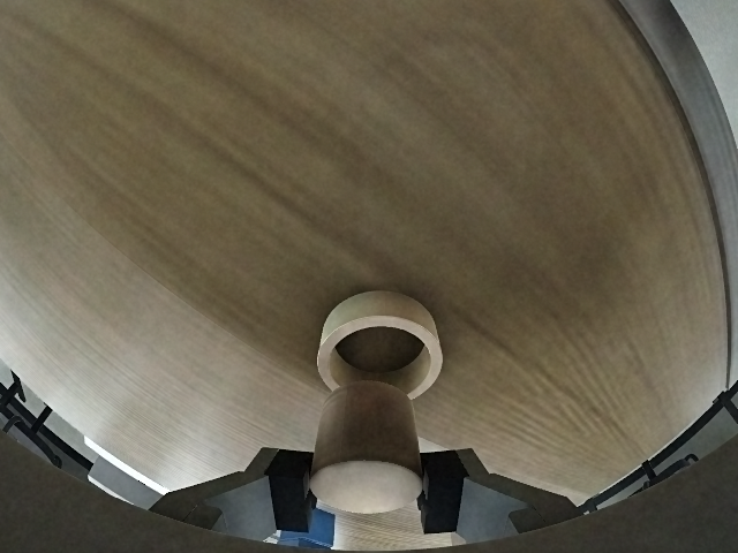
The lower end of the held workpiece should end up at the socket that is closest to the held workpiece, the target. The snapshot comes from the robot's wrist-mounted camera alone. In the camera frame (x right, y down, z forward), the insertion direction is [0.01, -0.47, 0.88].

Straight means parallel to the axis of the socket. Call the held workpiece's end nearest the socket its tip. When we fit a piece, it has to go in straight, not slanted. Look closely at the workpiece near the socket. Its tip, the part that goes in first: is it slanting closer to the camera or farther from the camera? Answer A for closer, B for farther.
B
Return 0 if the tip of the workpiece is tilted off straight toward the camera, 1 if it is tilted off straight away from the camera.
1
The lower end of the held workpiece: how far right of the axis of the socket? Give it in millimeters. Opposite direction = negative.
-4
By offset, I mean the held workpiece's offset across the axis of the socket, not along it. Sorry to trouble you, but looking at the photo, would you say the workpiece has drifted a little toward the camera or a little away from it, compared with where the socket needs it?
away
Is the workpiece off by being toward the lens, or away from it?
Away from the lens, 11 mm.
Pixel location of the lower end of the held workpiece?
(367, 413)
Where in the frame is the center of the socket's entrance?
(380, 367)
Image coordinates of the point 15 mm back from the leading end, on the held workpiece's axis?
(367, 450)
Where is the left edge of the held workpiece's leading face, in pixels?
(322, 412)
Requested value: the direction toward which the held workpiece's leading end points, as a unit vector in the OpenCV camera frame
[0.01, -0.37, 0.93]
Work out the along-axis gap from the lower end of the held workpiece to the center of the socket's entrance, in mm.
10
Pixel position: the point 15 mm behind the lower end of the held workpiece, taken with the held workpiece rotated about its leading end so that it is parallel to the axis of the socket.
(367, 452)
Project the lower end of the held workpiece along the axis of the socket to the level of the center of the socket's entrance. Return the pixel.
(368, 389)
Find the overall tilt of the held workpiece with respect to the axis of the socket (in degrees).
6
